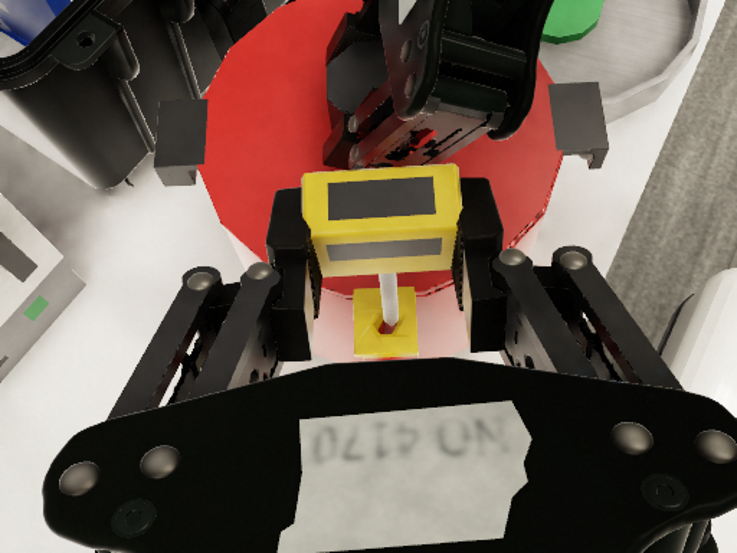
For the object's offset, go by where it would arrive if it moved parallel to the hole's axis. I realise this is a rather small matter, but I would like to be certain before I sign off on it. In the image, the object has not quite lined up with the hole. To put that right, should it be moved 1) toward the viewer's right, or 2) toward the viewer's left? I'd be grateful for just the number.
2
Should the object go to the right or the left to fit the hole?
It should go to the left.
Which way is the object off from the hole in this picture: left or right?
right
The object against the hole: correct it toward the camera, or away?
away
